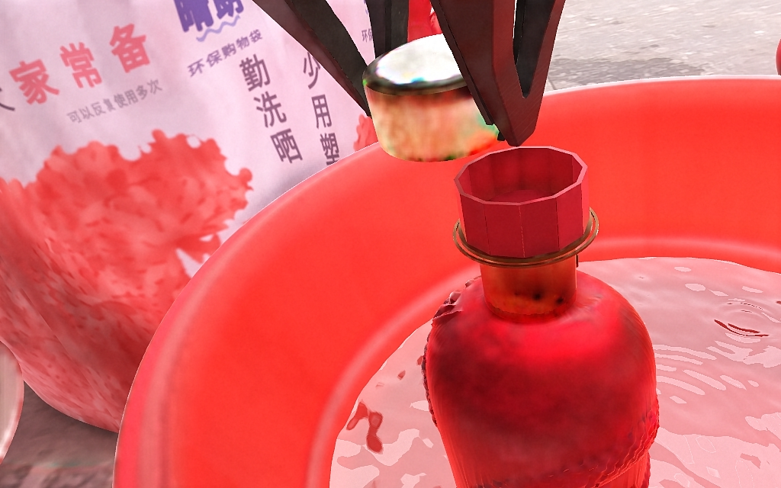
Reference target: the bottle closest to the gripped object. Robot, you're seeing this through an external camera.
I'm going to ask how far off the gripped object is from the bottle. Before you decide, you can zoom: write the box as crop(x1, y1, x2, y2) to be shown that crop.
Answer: crop(340, 0, 730, 390)
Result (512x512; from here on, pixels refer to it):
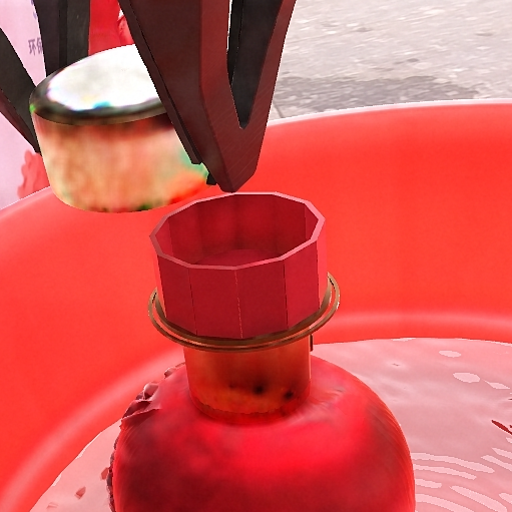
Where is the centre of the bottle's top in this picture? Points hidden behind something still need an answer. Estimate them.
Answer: [235, 227]
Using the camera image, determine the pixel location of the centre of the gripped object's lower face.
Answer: [141, 166]
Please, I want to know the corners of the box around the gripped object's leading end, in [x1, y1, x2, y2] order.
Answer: [50, 125, 236, 214]
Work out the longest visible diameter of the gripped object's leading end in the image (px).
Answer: 188 px
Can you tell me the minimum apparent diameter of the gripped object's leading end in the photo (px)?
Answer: 83 px
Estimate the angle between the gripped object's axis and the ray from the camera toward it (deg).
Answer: 64.1 deg
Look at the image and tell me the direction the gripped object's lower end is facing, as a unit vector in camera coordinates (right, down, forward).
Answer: [0.21, 0.79, 0.57]
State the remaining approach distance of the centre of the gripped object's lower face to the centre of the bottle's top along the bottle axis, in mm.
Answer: 12.5 mm
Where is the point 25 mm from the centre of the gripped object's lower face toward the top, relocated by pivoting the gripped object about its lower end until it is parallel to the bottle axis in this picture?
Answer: [126, 64]
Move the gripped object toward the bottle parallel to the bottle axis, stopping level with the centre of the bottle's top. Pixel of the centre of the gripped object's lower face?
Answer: [148, 213]
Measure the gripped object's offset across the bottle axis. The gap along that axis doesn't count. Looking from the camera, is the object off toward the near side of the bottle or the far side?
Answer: Far side
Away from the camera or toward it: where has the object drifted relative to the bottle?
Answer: Away from it
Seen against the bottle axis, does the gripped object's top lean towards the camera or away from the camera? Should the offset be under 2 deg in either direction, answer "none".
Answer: Towards
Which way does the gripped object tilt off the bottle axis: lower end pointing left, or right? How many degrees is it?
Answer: Right, 1.1 deg
